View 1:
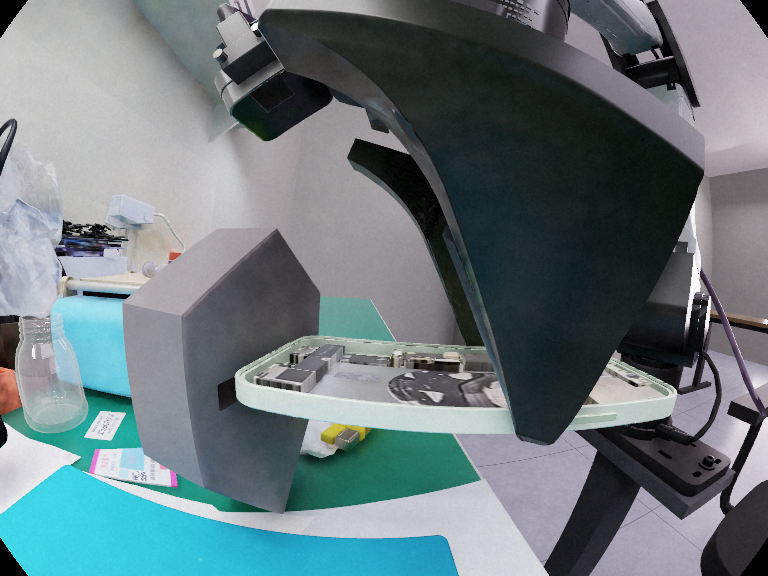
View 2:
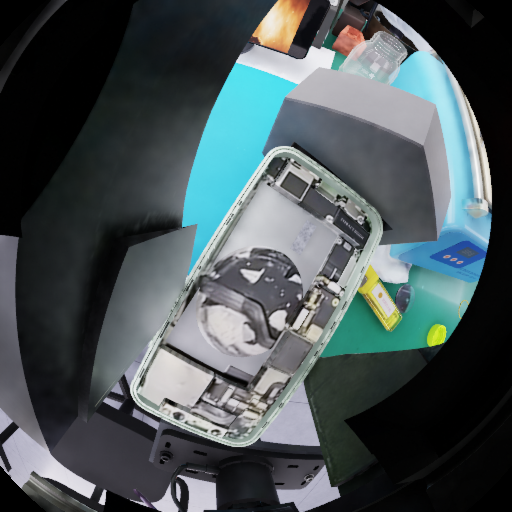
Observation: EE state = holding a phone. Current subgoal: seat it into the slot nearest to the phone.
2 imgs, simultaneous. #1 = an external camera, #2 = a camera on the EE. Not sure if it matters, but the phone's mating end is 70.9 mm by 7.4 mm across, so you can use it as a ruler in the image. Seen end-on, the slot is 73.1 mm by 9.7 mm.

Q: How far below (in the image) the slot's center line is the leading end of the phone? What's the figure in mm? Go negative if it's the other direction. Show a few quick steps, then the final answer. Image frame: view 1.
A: Leading end at (272,359), slot at (273,368)
Gap along the axis ≈ 3.9 mm
Pushed straight in, it lands at (264,358)
Its miss has a component of 8.4 px up in the image
Scale that way ≈ 2.43 px/mm
Offset = 8.4 / 2.43 = 3.5 mm
=> -3.5
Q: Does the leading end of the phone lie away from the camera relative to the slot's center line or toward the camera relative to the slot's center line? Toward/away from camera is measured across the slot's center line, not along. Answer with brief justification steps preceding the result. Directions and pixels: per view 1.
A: View 1: leading end at (272,359), slot at (273,368)
View 2: leading end at (336,181), slot at (344,188)
Let g be the gap along the axis, d the offset away from view 1's camera, and s the offset downward in view 1
s ≈ -3.4 mm
In view 1 it looks -1.0 mm out along the axis: 0.88 g + 0.48 d + 0.01 s = -1.0
In view 2 it looks -5.1 mm across the axis (right is positive): 0.8 d - 0.6 s = -5.1
Solving: g = 3.8 mm, d = -8.9 mm
=> Toward
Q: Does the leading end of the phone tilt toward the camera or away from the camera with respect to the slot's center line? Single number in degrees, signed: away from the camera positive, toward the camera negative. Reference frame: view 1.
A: -4
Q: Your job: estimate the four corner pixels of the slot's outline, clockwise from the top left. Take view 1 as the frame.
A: (217,385), (309,340), (308,357), (219,411)
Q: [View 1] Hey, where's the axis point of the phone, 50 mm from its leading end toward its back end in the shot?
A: (401,374)
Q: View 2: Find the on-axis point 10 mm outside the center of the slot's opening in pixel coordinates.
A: (335,201)
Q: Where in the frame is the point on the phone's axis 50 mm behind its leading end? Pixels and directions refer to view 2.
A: (289,267)
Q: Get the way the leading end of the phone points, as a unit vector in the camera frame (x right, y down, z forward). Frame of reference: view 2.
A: [0.52, -0.85, 0.10]
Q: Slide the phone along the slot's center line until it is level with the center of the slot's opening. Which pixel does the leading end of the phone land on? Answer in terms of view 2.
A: (340,176)
